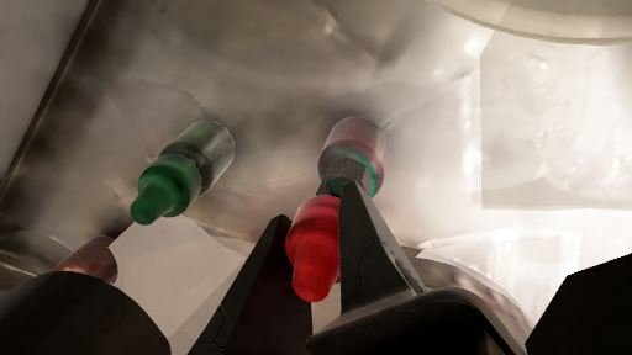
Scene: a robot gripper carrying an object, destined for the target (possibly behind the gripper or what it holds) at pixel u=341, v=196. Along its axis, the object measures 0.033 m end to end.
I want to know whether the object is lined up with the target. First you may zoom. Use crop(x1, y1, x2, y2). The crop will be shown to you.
crop(270, 140, 450, 320)
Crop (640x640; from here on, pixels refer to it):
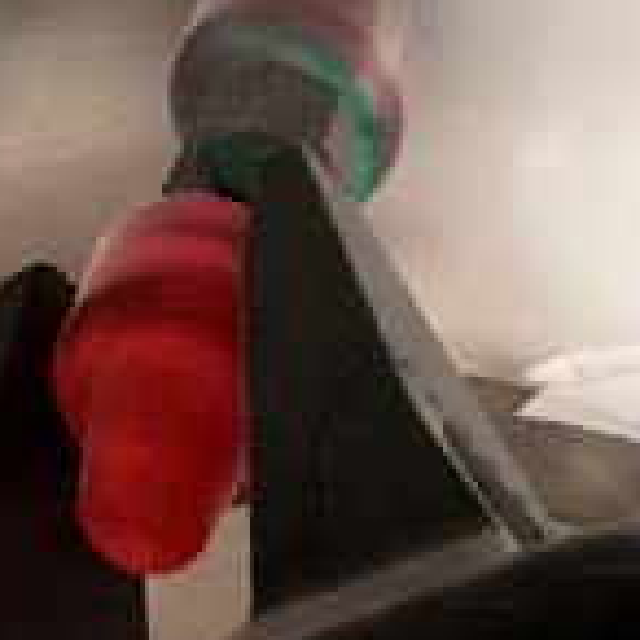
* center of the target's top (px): (253, 198)
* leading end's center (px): (213, 304)
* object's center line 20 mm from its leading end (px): (164, 429)
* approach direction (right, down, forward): [0.20, -0.39, 0.90]
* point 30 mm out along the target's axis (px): (192, 359)
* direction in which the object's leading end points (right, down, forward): [0.21, -0.39, 0.90]
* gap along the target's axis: 17 mm
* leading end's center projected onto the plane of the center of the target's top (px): (246, 216)
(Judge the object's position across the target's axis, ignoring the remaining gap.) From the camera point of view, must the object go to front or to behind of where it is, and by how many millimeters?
To front, 2 mm
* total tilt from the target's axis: 0.5 deg
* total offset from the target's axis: 2 mm
